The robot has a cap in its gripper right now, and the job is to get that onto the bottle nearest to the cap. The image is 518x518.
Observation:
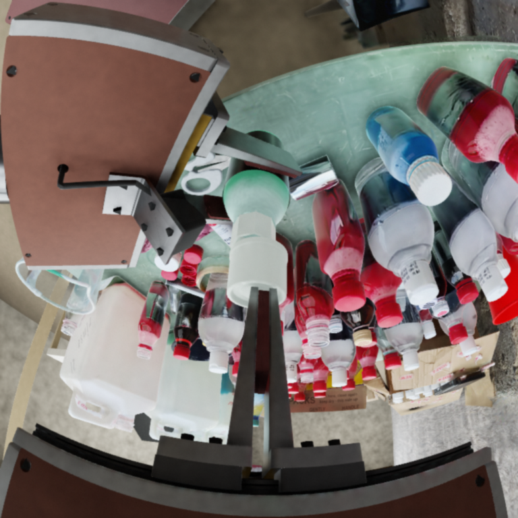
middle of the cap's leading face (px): (258, 253)
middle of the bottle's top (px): (252, 248)
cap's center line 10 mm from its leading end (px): (258, 269)
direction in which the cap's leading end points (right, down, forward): [0.04, -0.81, 0.59]
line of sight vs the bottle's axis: 48 deg
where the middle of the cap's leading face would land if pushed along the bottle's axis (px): (259, 246)
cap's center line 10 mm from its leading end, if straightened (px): (258, 268)

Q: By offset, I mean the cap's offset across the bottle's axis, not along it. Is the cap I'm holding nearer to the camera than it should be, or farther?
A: It's nearer than it should be.

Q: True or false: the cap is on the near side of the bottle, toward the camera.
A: True
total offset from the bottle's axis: 0.0039 m
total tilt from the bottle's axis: 3 deg
